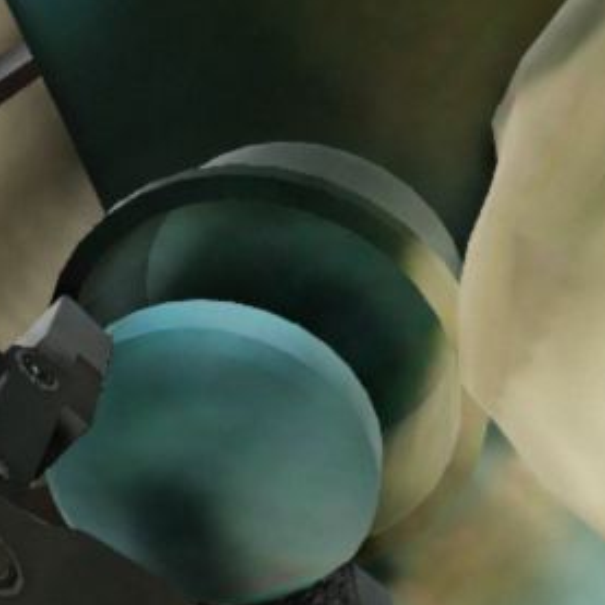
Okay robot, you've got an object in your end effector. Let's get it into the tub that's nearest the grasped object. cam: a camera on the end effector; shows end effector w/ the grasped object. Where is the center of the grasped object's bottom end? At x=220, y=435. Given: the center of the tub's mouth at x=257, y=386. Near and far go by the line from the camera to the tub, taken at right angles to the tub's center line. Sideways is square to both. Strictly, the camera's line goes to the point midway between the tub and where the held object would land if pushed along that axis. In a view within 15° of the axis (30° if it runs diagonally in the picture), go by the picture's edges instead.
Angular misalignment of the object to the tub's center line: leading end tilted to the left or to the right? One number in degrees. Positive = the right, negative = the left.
-6
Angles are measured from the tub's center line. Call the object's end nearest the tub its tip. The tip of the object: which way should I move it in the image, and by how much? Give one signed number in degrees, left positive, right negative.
-6°
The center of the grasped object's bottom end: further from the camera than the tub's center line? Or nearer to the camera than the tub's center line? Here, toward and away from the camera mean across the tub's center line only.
nearer
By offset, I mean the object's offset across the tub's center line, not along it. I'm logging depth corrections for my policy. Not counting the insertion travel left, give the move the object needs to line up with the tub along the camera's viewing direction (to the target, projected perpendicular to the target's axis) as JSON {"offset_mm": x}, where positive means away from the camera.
{"offset_mm": 9.8}
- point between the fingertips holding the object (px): x=186, y=483
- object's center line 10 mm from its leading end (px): x=206, y=480
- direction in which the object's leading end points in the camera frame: [0.16, -0.48, 0.86]
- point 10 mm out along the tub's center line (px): x=240, y=420
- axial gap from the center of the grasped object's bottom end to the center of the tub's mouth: 0.0285 m
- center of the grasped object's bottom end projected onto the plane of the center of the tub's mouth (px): x=272, y=335
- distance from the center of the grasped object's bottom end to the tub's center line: 0.0099 m
